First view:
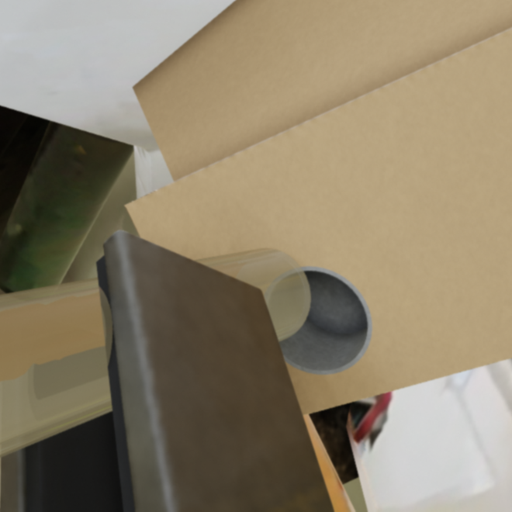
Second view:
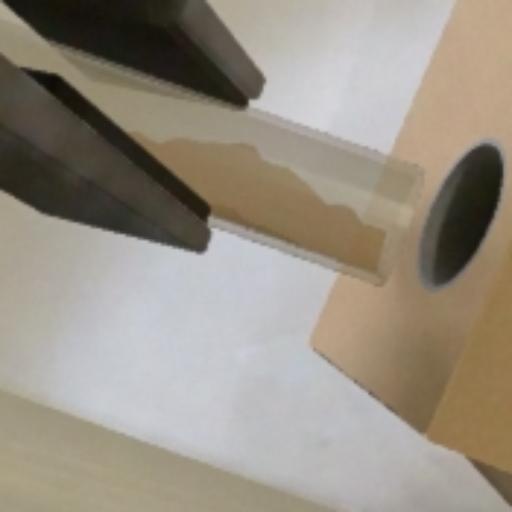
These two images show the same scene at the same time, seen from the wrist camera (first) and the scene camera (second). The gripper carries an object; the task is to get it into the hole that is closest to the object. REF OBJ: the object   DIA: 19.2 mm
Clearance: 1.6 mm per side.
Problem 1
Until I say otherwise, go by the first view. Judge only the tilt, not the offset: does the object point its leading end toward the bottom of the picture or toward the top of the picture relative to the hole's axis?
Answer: Down
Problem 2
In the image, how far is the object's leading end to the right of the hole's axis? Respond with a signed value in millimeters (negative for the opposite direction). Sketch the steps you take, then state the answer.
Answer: Leading end at (268, 294), hole at (314, 321)
Gap along the axis ≈ 3.7 mm
Pushed straight in, it lands at (274, 288)
Its miss has a component of 40.5 px to the left
Scale that way ≈ 4.61 px/mm
Offset = 40.5 / 4.61 = 8.8 mm
So: -8.8
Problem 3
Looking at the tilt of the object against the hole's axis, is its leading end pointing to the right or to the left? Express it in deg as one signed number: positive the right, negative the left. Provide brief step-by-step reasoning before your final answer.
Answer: Leading end at (268, 294)
50 mm back along its center line: (106, 342)
If it were straight, that would be at (154, 415)
The difference has a component of 50.4 px to the left
At about 6.15 px/mm, that's 50.4 / 6.15 = 8.2 mm
Its back end leans asin(8.2 / 50) = 9° that way, so its leading end points to the right
So: 9
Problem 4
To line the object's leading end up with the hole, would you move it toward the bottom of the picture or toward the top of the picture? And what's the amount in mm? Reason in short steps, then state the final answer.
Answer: Leading end at (268, 294), hole at (314, 321)
Gap along the axis ≈ 3.7 mm
Pushed straight in, it lands at (274, 288)
Its miss has a component of 27.9 px toward the top of the picture
Scale that way ≈ 4.45 px/mm
Offset = 27.9 / 4.45 = 6.3 mm
So: 6.3 mm down
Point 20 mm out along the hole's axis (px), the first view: (284, 363)
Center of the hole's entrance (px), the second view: (460, 214)
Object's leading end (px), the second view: (402, 227)
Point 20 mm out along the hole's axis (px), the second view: (340, 163)
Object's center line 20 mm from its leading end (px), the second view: (277, 182)
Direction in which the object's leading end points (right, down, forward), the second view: [0.94, 0.33, -0.05]
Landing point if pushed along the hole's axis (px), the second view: (423, 236)
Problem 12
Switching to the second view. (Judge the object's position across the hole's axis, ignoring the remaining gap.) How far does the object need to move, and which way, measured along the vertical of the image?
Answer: 5.1 mm toward the top
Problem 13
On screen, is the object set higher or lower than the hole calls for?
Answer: lower
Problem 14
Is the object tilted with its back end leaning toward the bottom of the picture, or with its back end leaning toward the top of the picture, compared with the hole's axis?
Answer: Down
